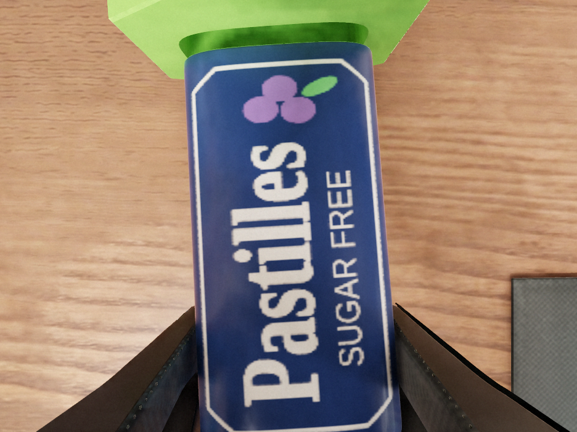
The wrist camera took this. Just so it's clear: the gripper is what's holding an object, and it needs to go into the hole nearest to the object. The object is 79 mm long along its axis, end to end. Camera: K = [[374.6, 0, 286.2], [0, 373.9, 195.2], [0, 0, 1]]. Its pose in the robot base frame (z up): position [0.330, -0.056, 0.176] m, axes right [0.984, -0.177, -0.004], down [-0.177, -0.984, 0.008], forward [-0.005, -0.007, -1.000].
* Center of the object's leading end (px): (278, 64)
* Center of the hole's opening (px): (274, 46)
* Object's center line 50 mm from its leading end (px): (292, 287)
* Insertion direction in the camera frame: [-0.07, -1.00, -0.01]
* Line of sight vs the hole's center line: 69°
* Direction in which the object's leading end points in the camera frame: [-0.06, -1.00, 0.07]
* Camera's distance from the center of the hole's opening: 9.3 cm
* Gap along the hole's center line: 0.0046 m
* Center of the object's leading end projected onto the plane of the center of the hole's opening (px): (276, 43)
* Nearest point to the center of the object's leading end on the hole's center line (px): (275, 66)
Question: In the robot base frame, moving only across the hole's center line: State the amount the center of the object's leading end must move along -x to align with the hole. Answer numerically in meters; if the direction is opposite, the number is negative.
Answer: 0.0006
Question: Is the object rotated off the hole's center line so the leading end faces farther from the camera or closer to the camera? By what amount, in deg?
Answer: Farther, 4°
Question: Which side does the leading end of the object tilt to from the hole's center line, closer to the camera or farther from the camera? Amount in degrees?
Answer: Farther, 4°
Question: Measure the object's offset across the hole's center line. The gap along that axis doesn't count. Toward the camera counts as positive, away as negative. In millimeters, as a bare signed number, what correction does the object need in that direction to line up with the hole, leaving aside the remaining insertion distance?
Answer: -1.6
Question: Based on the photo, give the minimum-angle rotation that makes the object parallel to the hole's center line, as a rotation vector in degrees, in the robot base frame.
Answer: [4, 0, 0]
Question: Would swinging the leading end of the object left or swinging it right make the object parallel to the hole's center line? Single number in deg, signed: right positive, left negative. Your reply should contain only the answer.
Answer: 0
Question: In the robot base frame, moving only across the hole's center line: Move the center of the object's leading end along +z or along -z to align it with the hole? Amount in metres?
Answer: -z, 0.0016 m
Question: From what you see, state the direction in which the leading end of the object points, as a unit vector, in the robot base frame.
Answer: [0.11, 0.99, -0.08]
